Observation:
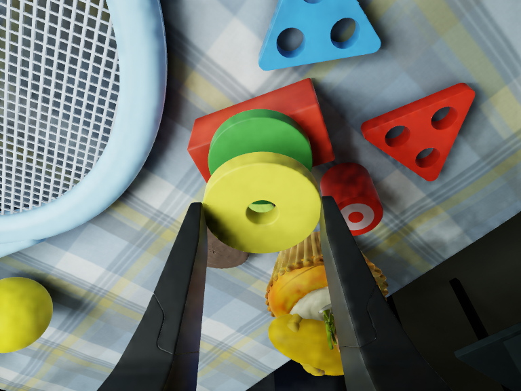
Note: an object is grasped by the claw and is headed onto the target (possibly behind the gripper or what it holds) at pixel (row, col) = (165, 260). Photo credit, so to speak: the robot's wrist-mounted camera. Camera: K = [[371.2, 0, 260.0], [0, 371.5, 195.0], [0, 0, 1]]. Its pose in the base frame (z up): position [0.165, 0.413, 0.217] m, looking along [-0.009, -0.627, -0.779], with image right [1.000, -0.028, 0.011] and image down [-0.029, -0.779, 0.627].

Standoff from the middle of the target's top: 19.0 mm

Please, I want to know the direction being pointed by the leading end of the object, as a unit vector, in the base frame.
[0.00, -0.01, -1.00]
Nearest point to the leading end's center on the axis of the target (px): [260, 193]
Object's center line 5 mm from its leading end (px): [262, 208]

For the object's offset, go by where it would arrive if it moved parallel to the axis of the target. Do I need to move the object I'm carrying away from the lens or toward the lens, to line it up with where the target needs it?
I need to move it toward the lens.

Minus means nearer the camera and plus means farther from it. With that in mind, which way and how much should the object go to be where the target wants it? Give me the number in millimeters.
-3.2 mm

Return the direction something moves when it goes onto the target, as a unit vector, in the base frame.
[0.00, 0.00, -1.00]
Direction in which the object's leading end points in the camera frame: [-0.01, -0.62, 0.78]
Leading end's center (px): [261, 199]
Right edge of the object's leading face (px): [319, 198]

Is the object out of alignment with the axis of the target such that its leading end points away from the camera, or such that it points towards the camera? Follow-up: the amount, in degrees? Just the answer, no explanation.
0°
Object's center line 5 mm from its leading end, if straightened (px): [262, 208]
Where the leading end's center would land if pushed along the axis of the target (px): [261, 171]
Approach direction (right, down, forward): [-0.01, -0.63, 0.78]
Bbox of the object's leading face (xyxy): [204, 150, 319, 240]
